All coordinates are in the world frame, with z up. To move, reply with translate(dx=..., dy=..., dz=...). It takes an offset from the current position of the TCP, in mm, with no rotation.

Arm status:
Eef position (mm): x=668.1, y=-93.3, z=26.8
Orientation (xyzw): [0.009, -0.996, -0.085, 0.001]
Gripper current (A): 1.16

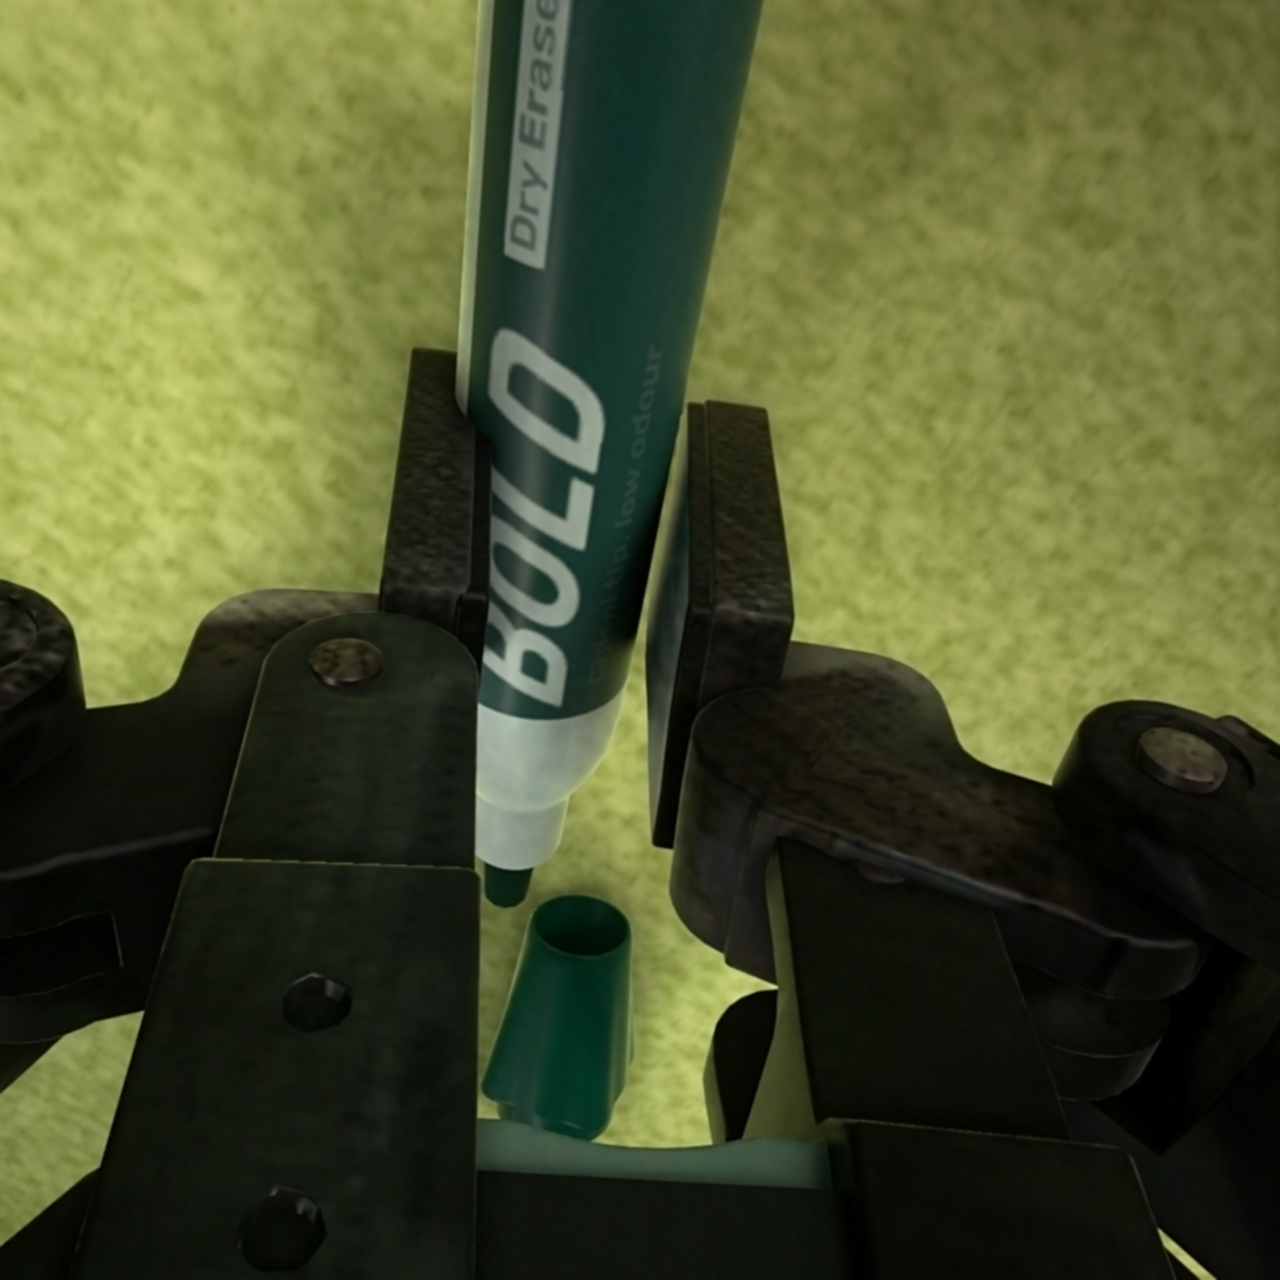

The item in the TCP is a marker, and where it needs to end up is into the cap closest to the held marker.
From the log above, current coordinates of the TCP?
x=668.1, y=-93.3, z=26.8

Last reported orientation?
[0.009, -0.996, -0.085, 0.001]
